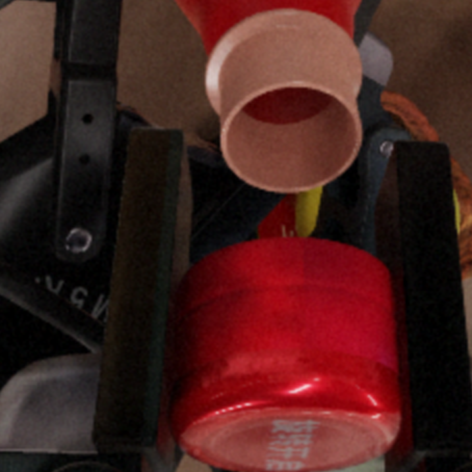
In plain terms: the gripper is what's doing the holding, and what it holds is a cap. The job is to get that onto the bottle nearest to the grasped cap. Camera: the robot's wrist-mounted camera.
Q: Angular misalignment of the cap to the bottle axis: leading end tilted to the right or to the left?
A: right

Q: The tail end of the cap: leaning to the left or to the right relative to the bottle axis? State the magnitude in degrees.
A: 4° left

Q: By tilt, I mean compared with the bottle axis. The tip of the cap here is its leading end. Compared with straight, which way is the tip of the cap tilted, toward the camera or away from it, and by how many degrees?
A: Toward the camera, 14°

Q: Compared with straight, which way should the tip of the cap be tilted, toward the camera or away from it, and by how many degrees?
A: Away from the camera, 14°

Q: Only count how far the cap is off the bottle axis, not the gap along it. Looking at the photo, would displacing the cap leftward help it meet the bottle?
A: No

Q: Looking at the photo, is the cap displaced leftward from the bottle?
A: Yes

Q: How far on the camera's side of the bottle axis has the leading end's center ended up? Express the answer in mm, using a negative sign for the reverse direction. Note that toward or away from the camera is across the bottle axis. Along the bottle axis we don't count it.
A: 4

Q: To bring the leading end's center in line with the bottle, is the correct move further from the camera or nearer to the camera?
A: further
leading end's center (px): (287, 291)
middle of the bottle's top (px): (292, 141)
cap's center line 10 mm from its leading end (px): (288, 367)
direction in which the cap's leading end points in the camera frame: [-0.03, -0.77, 0.64]
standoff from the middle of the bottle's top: 35 mm
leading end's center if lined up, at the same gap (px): (309, 310)
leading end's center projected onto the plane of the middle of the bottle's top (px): (274, 122)
